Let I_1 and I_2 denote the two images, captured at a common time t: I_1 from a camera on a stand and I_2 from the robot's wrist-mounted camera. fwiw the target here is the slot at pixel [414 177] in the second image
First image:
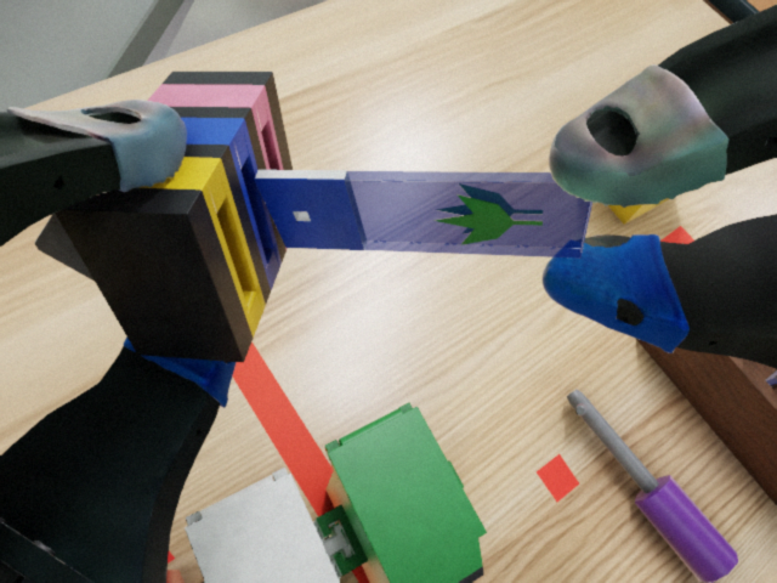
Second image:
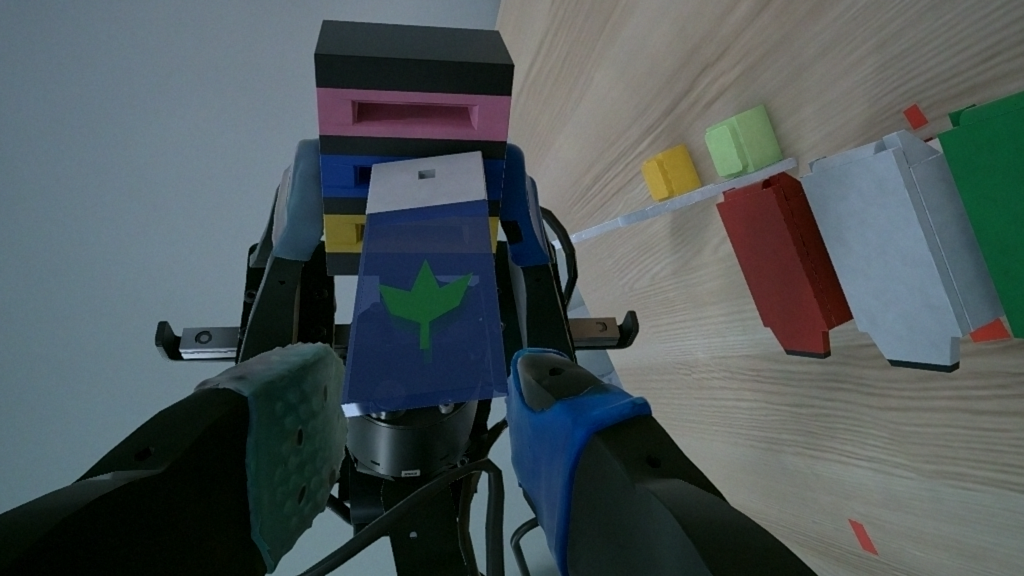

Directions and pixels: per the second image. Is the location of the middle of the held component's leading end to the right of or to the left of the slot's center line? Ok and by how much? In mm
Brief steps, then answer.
Leading end at x=428, y=163, slot at x=414, y=177
Gap along the axis ≈ 1.4 mm
Pushed straight in, it lands at x=427, y=160
Its miss has a component of 14.9 px to the right
Scale that way ≈ 4.16 px/mm
Offset = 14.9 / 4.16 = 3.6 mm
=> 3.6 mm right
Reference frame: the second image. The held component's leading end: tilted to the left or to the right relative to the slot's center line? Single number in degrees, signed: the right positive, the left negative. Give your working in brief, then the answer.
Leading end at x=428, y=163
50 mm back along its center line: x=426, y=295
If it were straight, that would be at x=440, y=283
The difference has a component of 15.1 px to the left
At about 5.52 px/mm, that's 15.1 / 5.52 = 2.7 mm
Its rear end leans asin(2.7 / 50) = 3° that way, so its leading end points to the right
=> +3
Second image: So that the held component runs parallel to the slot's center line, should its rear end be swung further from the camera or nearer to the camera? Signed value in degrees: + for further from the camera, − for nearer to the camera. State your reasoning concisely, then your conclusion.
If it were straight, the held component would be seen about 26° from end-on
It's seen about 28° from end-on
Its rear end leans 28 - 26 = 2° further from the camera, so its leading end points nearer to the camera
=> -2
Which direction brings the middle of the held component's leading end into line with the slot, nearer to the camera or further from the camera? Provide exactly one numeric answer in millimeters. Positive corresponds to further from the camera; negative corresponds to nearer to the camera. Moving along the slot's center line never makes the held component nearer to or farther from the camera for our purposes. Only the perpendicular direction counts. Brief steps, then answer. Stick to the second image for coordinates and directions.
The second image: leading end at x=428, y=163, slot at x=414, y=177
The first image: leading end at x=272, y=211, slot at x=258, y=212
Let g be the gap along the axis, d the offset away from the second image's camera, and s the offset to the right in the second image
s ≈ 3.6 mm
In the second image it looks -3.3 mm out along the axis: 0.45 g + 0.89 d - 0.02 s = -3.3
In the first image it looks 3.3 mm out along the axis: 0.94 g - 0.25 d + 0.24 s = 3.3
Solving: g = 1.4 mm, d = -4.4 mm
=> +4.4
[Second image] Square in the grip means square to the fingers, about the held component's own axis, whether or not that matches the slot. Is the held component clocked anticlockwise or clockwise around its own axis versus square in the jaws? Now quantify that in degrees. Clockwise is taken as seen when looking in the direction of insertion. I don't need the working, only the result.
6 deg anticlockwise
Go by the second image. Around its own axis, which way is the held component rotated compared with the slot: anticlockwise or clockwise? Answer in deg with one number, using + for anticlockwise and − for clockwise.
+11
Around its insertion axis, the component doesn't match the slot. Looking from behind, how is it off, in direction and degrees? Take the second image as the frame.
Counter-clockwise by 11°
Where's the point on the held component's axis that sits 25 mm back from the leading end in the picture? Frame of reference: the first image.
x=368, y=213
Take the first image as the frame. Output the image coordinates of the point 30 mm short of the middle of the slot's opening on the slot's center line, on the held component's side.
x=380, y=216
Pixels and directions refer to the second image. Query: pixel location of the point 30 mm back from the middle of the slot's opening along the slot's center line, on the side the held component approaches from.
x=418, y=242
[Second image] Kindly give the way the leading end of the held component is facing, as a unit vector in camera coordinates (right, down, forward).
[-0.09, -0.62, 0.78]
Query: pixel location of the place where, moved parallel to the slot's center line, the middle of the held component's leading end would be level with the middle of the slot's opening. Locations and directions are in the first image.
x=266, y=211
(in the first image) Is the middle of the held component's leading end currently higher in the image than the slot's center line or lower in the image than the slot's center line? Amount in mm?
0.4 mm higher
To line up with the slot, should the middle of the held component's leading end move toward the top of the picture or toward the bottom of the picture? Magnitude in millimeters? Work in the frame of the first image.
0.4 mm down
